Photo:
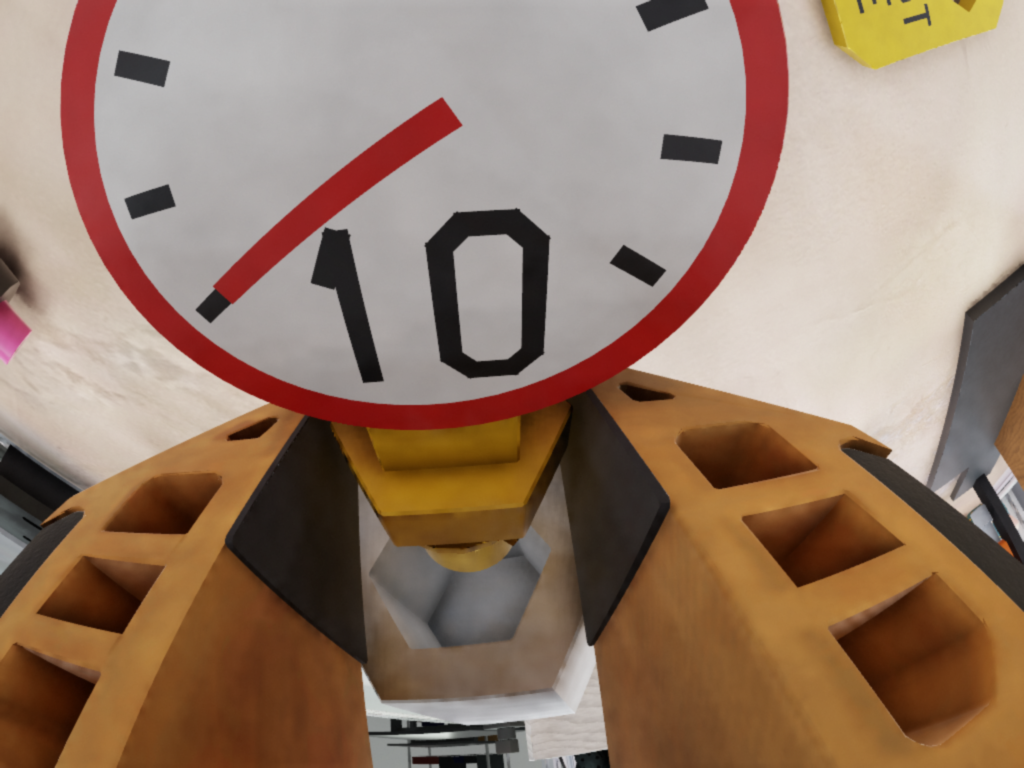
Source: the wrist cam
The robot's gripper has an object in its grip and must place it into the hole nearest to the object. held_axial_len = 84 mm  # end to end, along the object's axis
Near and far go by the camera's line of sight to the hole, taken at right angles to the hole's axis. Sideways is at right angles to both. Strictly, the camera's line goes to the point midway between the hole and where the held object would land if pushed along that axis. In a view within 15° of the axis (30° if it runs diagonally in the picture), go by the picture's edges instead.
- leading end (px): (469, 533)
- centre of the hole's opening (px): (455, 564)
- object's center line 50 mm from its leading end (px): (425, 241)
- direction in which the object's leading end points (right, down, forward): [0.00, 0.70, 0.71]
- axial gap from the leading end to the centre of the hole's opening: 6 mm
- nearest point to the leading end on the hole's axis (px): (445, 550)
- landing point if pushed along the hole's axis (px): (477, 548)
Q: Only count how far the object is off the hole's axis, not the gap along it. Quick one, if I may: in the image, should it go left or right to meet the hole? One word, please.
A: left
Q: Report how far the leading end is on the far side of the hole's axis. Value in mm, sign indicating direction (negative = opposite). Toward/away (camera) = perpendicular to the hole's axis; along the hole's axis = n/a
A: 0
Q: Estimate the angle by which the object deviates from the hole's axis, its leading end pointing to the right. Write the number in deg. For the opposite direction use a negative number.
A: -8
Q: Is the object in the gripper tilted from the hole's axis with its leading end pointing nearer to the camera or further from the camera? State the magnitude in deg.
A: further, 6 degrees
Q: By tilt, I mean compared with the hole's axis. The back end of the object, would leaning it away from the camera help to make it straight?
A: Yes
